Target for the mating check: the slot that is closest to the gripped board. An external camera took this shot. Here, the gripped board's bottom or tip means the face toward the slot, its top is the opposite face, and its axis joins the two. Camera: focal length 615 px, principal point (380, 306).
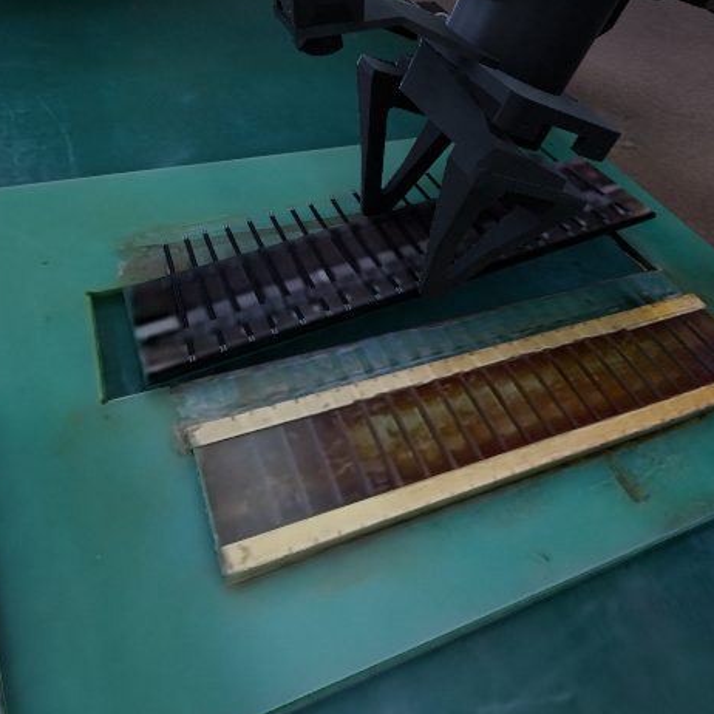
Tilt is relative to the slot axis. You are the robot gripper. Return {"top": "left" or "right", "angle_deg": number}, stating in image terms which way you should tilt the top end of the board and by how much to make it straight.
{"top": "right", "angle_deg": 6.6}

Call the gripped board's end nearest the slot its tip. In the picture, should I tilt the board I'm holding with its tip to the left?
Yes

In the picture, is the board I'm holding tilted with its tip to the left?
No

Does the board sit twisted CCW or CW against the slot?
It sits twisted 1.7° CCW.
